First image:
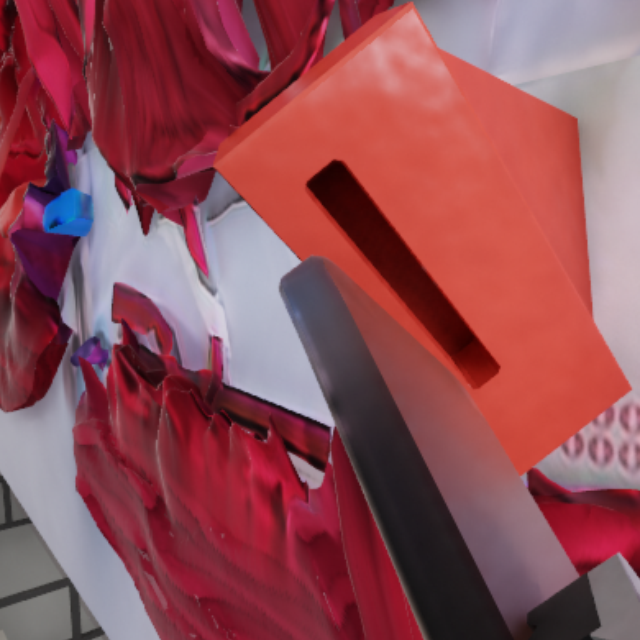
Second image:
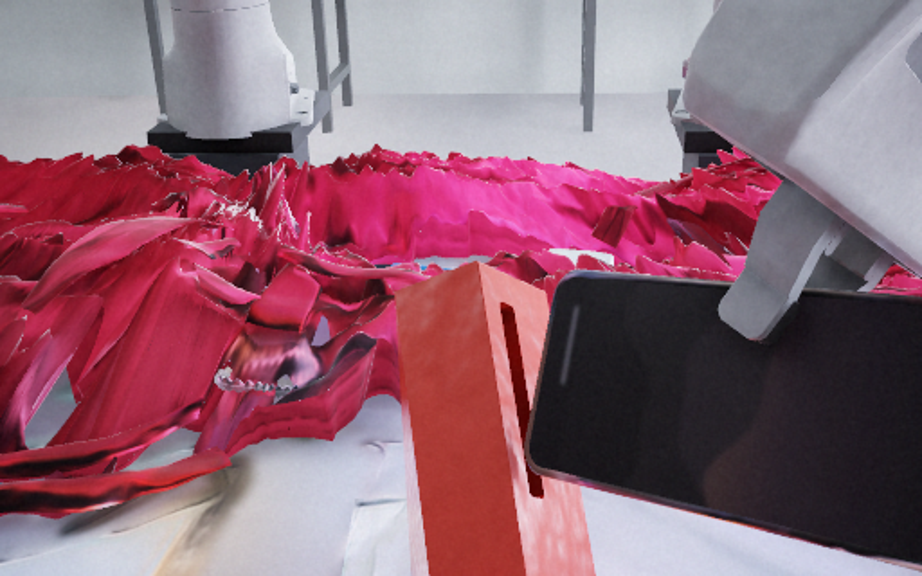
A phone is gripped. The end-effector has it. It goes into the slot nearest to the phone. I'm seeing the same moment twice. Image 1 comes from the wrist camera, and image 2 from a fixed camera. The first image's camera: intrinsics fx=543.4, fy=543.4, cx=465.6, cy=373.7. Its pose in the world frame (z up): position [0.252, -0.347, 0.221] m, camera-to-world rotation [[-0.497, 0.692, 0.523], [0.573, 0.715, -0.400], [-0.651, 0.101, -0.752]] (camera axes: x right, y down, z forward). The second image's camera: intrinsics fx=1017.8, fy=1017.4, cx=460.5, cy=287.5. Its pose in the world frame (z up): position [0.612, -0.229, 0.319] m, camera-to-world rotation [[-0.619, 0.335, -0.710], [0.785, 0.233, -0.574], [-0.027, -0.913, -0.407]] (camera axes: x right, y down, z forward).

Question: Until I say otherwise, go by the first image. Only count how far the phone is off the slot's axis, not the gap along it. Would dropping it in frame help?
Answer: No
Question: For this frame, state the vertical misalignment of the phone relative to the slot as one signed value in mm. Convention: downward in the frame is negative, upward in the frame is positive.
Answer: -3.3 mm
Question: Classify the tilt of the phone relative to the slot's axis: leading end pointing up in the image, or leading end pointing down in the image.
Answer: Up
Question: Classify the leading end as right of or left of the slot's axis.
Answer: Left
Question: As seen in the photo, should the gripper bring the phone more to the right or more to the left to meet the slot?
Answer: It should bring it more to the right.
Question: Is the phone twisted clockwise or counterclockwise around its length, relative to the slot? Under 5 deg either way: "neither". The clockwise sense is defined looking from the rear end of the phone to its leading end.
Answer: neither
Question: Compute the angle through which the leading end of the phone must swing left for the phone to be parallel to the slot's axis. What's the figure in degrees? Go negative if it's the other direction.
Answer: -10
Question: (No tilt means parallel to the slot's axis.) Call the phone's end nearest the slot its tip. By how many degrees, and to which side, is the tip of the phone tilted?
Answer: 10° to the left
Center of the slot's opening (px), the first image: [416, 291]
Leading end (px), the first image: [386, 335]
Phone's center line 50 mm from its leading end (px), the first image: [481, 506]
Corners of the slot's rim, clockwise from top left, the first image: [300, 186], [339, 154], [503, 369], [474, 392]
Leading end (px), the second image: [543, 369]
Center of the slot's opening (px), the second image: [521, 397]
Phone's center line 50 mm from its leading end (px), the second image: [660, 389]
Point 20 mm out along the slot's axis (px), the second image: [565, 384]
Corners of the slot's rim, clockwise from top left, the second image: [498, 300], [513, 306], [545, 498], [530, 497]
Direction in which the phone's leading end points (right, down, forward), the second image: [-0.77, -0.09, 0.64]
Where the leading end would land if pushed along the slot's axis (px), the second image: [503, 382]
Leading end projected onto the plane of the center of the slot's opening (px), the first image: [372, 308]
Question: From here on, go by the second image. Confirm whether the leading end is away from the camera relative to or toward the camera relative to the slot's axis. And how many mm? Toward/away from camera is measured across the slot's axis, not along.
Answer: Toward, 10.8 mm
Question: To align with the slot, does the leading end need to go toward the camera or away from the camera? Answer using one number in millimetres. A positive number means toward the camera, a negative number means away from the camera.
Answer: -10.8
